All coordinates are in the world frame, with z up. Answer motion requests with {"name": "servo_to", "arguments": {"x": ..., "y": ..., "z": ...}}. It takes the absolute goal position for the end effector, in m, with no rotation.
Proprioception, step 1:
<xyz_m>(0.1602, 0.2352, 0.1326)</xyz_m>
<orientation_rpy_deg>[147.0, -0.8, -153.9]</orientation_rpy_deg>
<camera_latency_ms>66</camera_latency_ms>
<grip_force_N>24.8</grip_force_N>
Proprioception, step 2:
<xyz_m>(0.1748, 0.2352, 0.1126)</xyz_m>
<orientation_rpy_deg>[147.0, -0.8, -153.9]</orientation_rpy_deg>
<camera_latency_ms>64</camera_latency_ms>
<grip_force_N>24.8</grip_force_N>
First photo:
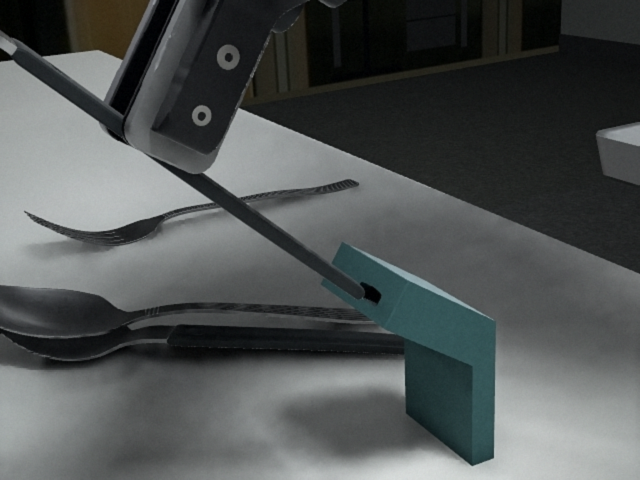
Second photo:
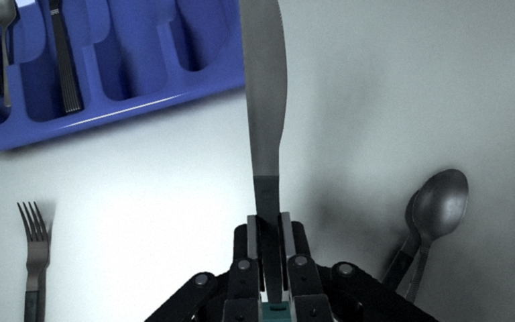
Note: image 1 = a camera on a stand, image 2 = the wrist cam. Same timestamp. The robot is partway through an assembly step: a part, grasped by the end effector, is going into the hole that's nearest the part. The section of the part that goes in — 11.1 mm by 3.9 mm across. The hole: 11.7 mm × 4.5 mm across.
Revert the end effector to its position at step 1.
{"name": "servo_to", "arguments": {"x": 0.1602, "y": 0.2352, "z": 0.1326}}
